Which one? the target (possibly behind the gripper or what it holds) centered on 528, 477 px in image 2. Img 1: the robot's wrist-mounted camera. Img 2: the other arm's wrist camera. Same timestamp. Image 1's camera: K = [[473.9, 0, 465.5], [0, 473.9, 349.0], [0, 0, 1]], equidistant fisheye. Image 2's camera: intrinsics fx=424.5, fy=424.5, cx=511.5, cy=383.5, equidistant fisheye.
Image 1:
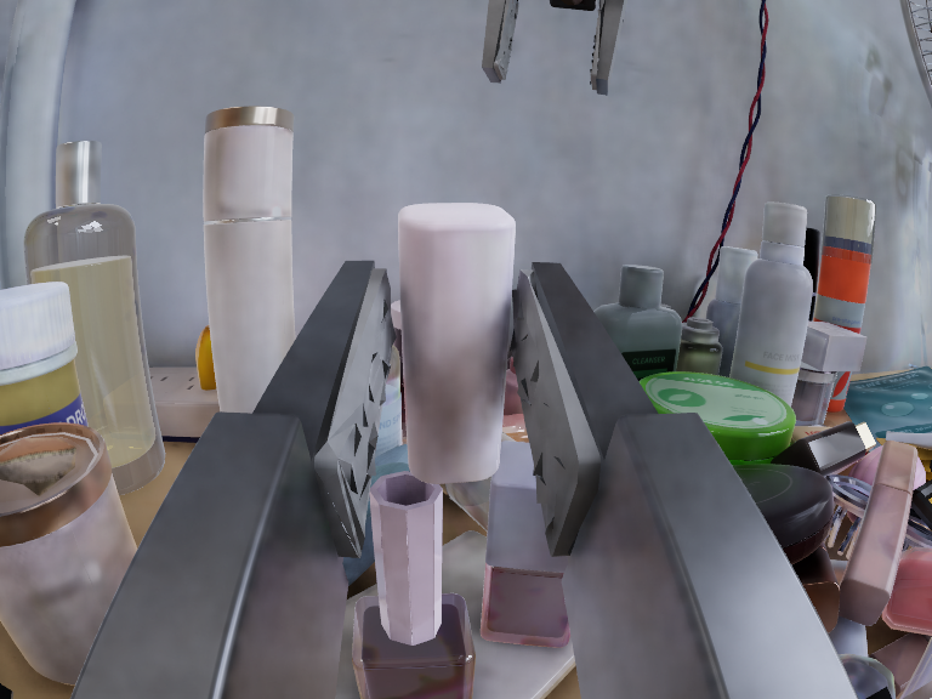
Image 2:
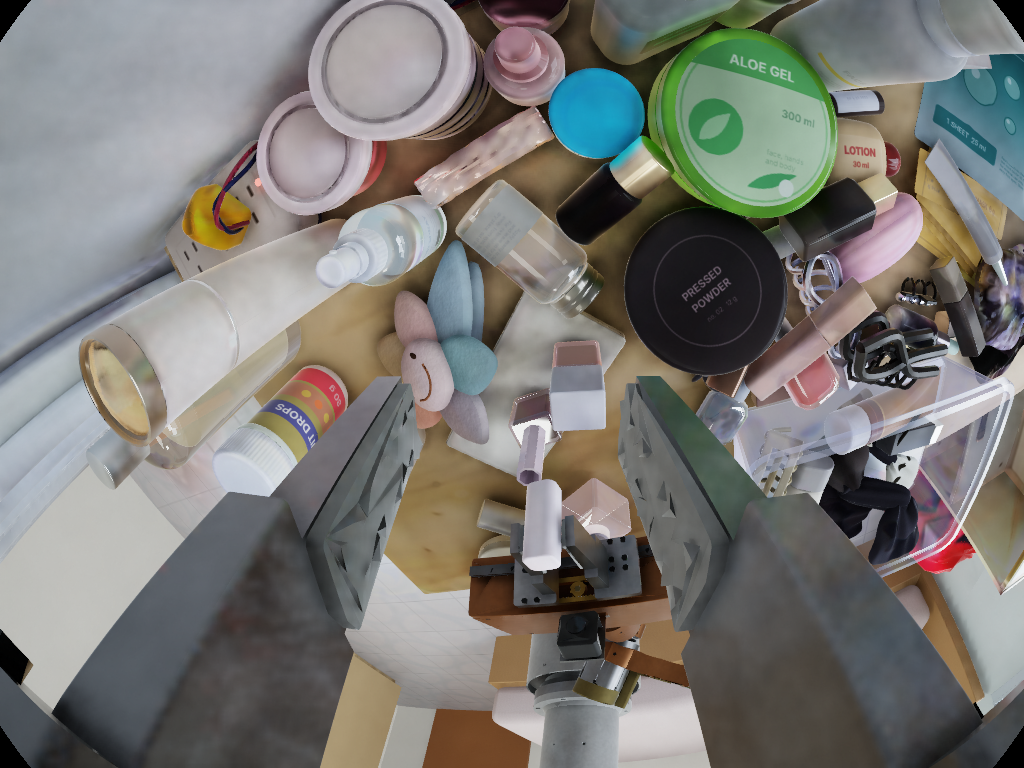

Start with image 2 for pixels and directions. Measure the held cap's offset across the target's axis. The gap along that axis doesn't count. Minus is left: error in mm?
8.9 mm
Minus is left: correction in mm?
-8.9 mm
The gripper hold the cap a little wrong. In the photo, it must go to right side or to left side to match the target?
Left side
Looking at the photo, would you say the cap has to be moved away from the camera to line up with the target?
Yes
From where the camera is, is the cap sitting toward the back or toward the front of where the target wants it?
front
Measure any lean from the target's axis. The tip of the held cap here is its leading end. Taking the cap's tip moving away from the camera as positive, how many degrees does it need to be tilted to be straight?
11°
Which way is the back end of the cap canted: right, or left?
It's canted right.
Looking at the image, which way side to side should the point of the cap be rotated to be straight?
Right
